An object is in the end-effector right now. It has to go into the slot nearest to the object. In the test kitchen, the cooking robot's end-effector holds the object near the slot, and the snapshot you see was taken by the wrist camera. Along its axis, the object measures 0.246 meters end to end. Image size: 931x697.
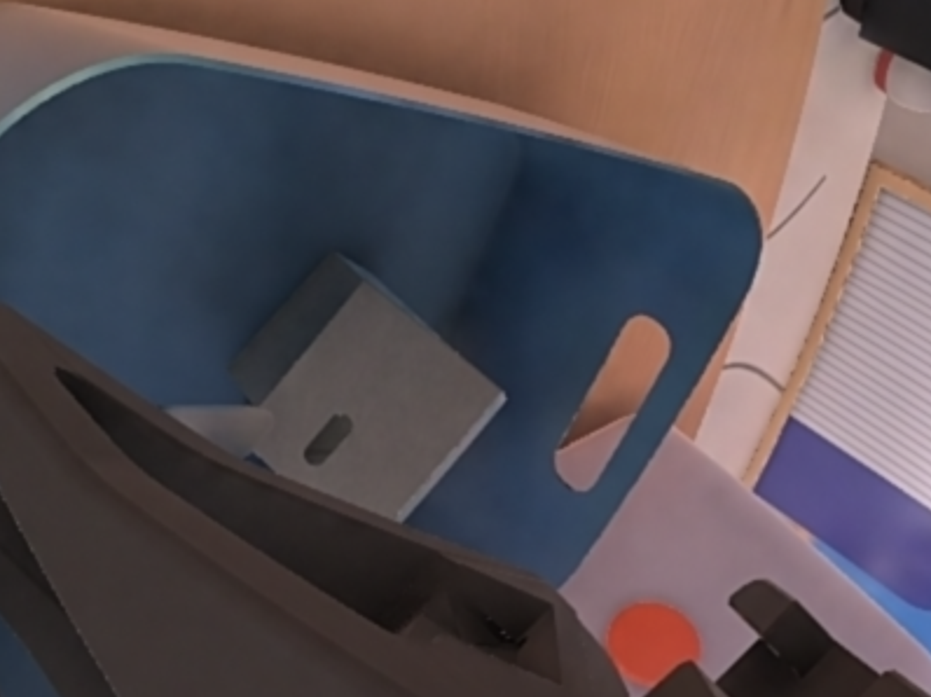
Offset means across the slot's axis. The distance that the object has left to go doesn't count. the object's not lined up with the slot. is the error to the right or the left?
to the left
